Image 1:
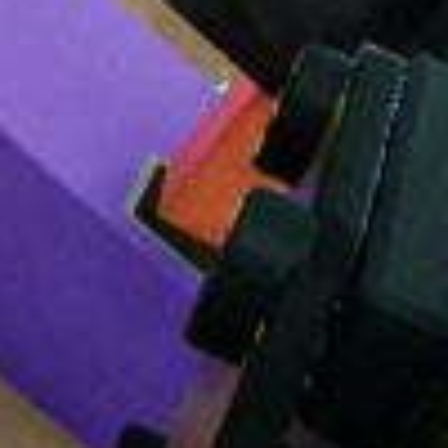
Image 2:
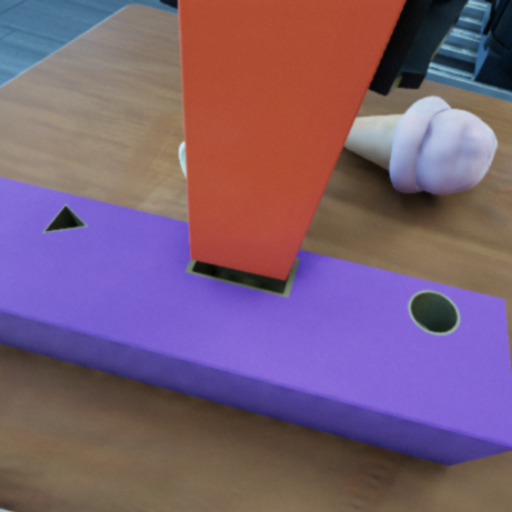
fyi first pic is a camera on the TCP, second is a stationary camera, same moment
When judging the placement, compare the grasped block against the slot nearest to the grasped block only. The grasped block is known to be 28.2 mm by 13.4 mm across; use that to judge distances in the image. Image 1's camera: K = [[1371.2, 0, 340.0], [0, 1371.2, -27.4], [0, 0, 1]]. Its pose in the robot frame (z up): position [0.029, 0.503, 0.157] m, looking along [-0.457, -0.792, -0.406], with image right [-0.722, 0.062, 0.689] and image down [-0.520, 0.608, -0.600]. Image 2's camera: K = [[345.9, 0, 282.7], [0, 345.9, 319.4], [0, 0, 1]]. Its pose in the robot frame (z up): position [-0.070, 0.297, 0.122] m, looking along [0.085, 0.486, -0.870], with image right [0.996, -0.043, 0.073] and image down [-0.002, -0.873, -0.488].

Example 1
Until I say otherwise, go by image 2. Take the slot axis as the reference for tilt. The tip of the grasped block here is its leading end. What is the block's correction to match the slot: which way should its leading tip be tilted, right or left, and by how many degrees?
Right, 7.6 degrees
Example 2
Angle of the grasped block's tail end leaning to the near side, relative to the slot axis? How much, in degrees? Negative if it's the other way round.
5.2
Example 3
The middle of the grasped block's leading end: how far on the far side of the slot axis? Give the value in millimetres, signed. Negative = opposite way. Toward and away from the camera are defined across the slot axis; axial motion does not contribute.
0.4
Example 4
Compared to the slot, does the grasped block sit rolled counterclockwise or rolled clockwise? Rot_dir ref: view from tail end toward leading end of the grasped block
Counterclockwise
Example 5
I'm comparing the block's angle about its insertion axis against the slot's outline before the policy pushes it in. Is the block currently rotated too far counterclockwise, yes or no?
Yes.
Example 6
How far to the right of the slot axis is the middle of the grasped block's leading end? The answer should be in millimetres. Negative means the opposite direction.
-0.2
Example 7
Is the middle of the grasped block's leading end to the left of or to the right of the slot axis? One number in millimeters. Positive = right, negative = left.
-0.2
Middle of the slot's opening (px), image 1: (217, 248)
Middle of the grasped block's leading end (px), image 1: (241, 232)
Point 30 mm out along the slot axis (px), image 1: (355, 138)
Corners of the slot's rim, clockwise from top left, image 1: (158, 160), (294, 278), (277, 338), (132, 214)
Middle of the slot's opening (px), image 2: (243, 264)
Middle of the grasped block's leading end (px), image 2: (242, 252)
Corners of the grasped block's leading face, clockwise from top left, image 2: (200, 223), (291, 245), (286, 281), (189, 260)
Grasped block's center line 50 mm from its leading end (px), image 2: (274, 80)
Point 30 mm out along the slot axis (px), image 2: (240, 184)
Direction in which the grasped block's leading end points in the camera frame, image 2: [-0.21, 0.41, 0.89]
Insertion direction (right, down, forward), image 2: [-0.07, 0.49, 0.87]
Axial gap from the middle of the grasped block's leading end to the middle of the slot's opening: 5.4 mm
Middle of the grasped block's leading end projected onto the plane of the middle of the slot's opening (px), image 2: (243, 263)
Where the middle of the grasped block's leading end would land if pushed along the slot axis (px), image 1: (218, 250)
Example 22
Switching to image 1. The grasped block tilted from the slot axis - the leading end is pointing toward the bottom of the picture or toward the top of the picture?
Down
